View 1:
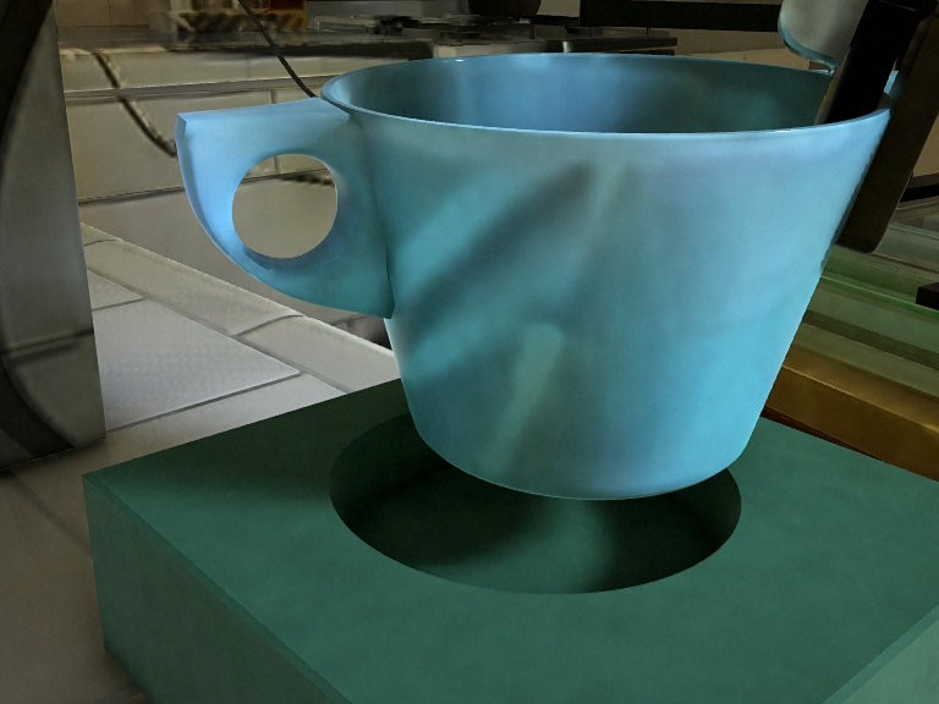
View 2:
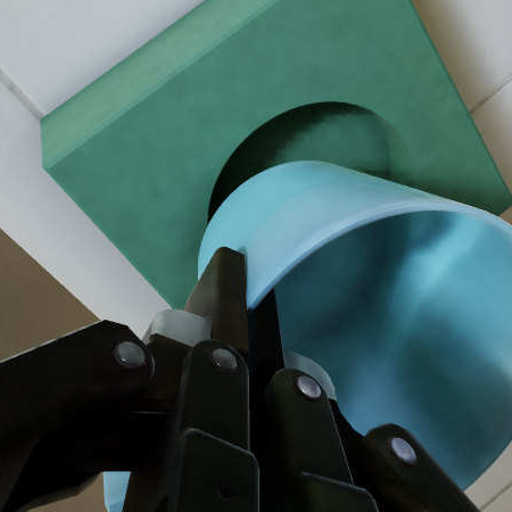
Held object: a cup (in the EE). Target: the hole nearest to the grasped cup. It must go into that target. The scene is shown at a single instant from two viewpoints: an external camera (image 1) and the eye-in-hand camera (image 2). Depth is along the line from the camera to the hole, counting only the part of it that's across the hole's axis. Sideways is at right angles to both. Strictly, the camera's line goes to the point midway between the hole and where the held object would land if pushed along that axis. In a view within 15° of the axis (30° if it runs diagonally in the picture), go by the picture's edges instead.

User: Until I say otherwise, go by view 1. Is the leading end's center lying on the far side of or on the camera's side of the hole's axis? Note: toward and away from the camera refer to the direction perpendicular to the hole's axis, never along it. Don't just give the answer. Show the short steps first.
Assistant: View 1: leading end at (578, 418), hole at (533, 476)
View 2: leading end at (291, 250), hole at (315, 206)
Let g be the gap along the axis, d the offset away from view 1's camera, and s the offset to the right in view 1
s ≈ 8.1 mm
In view 1 it looks 12.2 mm out along the axis: 0.89 g + 0.47 d - 0.01 s = 12.2
In view 2 it looks -15.7 mm across the axis (right is positive): -0.79 d - 0.61 s = -15.7
Solving: g = 6.6 mm, d = 13.6 mm
=> Far side
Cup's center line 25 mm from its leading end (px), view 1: (584, 301)
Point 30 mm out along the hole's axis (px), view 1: (540, 329)
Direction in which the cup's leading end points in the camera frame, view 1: [-0.01, 0.92, 0.39]
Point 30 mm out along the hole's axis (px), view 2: (355, 253)
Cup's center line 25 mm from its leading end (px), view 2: (323, 291)
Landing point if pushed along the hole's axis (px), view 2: (284, 239)
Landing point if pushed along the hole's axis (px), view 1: (576, 448)
